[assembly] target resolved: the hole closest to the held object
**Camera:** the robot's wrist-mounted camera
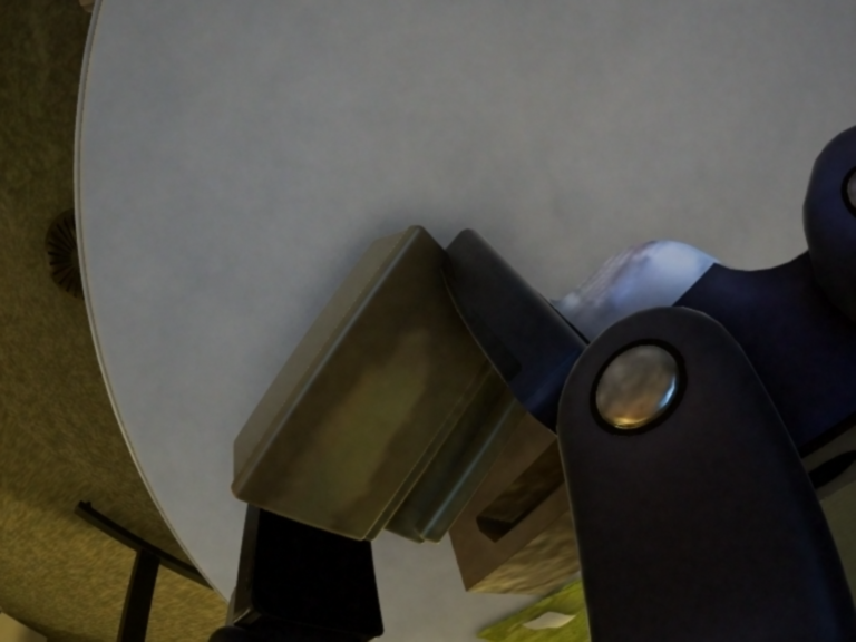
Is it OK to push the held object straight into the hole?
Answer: Not yet. Swing the held object's back end 10° toward the bottom of the picture, pivoting on its leading end. Turn it 26° clockwise, as seen from its back end. Then slide it straight in.
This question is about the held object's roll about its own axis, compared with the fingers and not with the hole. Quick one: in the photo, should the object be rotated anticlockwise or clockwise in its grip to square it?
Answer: It should be rotated clockwise in its grip.
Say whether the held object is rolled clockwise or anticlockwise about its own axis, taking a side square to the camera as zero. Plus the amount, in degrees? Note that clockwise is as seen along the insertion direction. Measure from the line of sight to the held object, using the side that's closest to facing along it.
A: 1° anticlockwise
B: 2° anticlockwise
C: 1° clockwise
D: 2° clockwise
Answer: D
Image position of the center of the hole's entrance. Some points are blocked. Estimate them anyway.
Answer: [542, 476]
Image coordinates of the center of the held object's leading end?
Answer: [483, 460]
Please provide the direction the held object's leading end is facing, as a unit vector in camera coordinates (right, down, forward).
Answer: [0.72, 0.57, 0.39]
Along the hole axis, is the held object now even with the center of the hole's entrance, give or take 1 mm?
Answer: no
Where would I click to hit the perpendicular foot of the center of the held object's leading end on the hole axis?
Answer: [484, 458]
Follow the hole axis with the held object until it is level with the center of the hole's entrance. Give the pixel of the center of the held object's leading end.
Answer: [541, 478]
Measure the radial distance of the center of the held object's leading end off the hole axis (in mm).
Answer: 0.5 mm
